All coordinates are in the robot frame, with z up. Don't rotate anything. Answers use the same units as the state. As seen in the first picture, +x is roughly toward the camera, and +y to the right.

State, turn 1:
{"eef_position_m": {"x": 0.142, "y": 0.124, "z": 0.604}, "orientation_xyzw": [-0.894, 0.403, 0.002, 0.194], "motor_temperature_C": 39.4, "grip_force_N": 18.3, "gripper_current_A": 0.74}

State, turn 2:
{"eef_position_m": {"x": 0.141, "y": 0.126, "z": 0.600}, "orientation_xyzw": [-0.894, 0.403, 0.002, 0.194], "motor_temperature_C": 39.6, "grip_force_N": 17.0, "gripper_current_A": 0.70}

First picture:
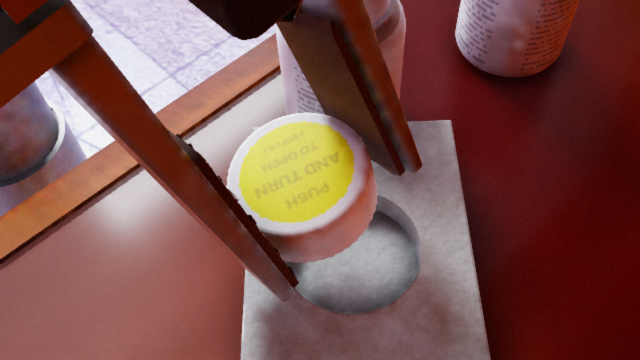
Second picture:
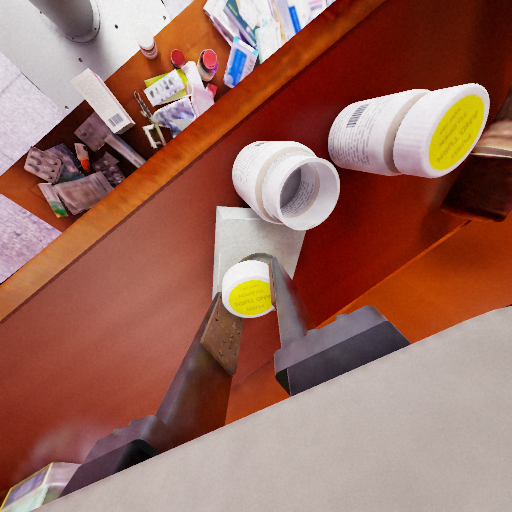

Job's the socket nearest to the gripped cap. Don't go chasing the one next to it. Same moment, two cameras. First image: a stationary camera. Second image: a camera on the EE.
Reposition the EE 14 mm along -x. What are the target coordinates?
{"x": 0.127, "y": 0.126, "z": 0.600}
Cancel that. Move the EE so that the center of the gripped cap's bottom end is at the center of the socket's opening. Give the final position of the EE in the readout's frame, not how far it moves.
{"x": 0.147, "y": 0.137, "z": 0.583}
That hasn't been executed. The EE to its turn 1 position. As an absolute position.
{"x": 0.142, "y": 0.124, "z": 0.604}
